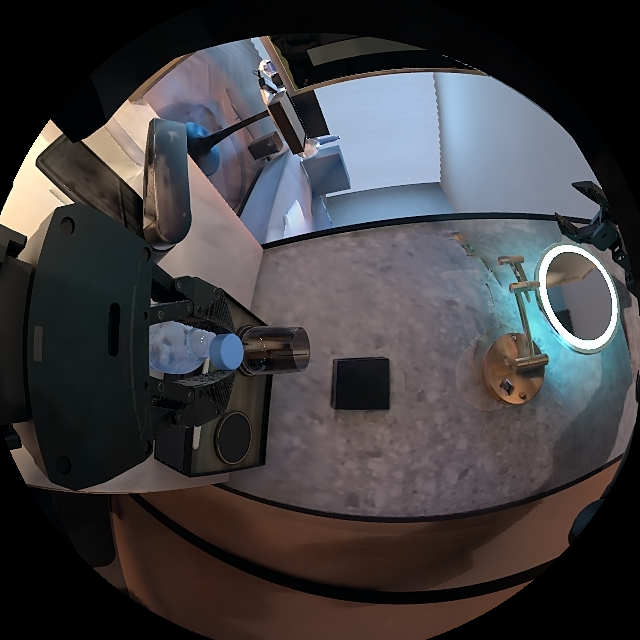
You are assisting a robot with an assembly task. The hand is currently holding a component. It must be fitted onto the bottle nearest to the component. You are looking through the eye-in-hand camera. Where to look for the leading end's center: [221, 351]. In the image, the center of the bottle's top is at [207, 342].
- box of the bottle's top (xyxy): [197, 328, 217, 357]
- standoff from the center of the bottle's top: 1.1 cm
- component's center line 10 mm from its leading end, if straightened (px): [229, 351]
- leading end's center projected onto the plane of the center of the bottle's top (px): [212, 352]
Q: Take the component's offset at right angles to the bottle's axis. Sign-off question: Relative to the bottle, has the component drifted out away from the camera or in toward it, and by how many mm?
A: Out away from the camera, 5 mm
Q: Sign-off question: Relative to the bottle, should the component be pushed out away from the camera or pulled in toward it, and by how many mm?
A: In toward the camera, 5 mm
